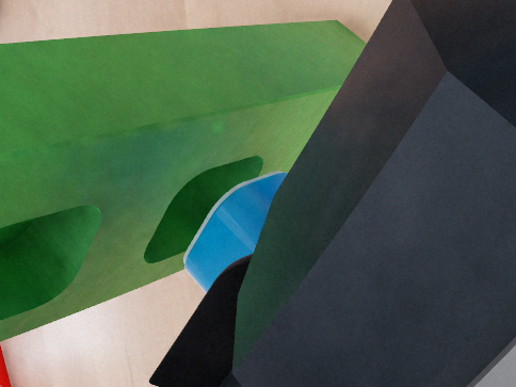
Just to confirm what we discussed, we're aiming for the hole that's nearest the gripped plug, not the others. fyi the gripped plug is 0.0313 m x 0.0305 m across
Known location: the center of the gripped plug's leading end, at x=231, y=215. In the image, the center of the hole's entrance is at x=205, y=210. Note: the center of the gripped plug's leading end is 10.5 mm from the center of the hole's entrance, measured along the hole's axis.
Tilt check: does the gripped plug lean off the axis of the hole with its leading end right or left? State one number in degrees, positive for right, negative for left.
-1

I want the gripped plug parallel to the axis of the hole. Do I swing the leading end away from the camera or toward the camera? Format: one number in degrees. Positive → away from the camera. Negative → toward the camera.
1

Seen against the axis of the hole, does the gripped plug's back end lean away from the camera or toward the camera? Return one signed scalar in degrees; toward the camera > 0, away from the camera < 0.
-1

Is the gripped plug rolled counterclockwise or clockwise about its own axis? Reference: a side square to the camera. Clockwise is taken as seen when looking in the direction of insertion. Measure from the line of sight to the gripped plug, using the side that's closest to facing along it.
Counterclockwise

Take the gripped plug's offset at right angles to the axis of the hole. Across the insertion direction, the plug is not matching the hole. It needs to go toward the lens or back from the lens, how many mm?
Back from the lens, 12 mm.

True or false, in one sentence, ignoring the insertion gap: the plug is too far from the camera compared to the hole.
False, it is not too far from the camera.

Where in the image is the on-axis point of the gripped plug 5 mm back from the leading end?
x=244, y=228

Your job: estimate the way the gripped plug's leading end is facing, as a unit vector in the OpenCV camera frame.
[-0.66, -0.60, 0.46]

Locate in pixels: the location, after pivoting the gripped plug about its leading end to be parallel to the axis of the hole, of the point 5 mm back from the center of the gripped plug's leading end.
x=244, y=228

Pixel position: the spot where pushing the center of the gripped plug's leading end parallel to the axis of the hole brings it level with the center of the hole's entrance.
x=204, y=187
